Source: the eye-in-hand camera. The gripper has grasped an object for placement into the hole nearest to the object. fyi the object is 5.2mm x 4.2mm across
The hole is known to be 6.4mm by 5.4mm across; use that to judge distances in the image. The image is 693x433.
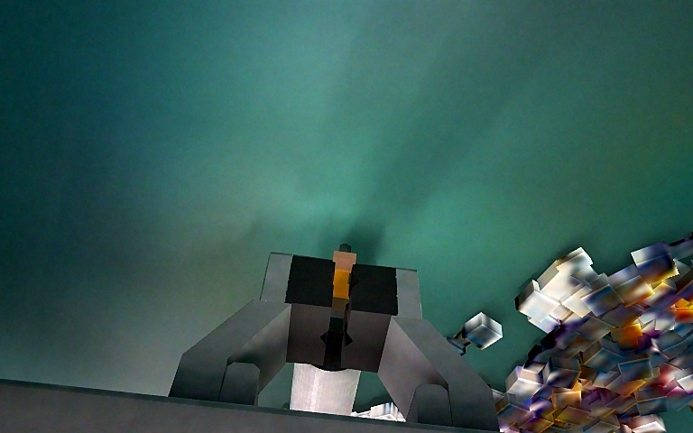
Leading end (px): (336, 310)
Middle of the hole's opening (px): (331, 342)
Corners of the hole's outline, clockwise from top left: (319, 331), (346, 335), (343, 354), (316, 349)
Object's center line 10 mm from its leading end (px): (340, 281)
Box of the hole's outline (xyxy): [316, 331, 346, 354]
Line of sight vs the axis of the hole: 38°
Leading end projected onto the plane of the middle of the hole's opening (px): (332, 329)
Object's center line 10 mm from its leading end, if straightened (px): (340, 281)
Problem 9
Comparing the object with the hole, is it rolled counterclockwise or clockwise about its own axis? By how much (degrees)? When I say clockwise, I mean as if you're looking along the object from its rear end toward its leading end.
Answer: 2° counterclockwise
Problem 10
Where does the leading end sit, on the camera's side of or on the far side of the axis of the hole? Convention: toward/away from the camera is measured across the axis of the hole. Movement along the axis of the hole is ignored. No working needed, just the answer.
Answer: Far side
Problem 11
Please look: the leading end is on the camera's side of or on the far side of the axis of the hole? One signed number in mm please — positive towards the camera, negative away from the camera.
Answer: -4.1
